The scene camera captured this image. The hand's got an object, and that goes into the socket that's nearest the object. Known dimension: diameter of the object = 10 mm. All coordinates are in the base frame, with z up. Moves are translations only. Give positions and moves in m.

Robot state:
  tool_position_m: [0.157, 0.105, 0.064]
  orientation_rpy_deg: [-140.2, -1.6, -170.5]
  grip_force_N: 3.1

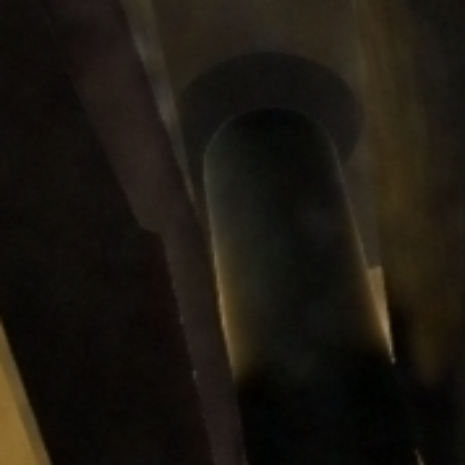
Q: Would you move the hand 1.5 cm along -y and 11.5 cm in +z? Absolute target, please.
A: [0.157, 0.090, 0.179]
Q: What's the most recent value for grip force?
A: 3.1 N
